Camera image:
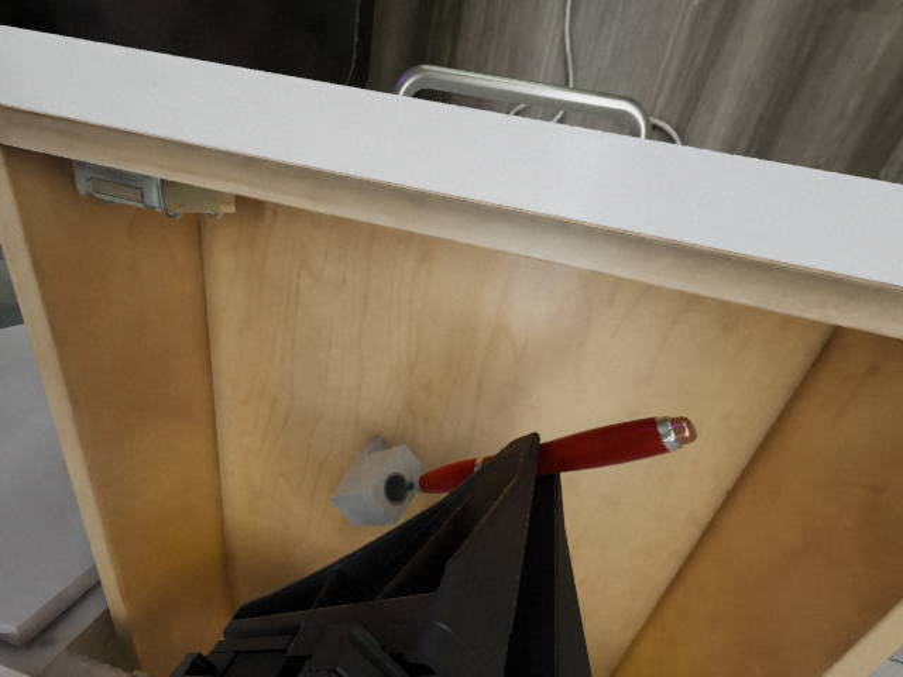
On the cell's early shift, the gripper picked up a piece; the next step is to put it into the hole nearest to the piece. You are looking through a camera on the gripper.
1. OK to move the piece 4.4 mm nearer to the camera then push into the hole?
Yes. It's already straight, so go ahead.
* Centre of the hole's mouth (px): (396, 488)
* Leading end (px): (407, 486)
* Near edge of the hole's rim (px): (385, 490)
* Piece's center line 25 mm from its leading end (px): (439, 480)
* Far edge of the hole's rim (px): (406, 487)
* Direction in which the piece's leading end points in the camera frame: [-0.71, 0.38, 0.59]
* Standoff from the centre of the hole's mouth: 3.9 mm
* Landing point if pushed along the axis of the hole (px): (402, 487)
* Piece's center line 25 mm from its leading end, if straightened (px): (439, 481)
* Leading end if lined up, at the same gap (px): (400, 487)
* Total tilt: 2°
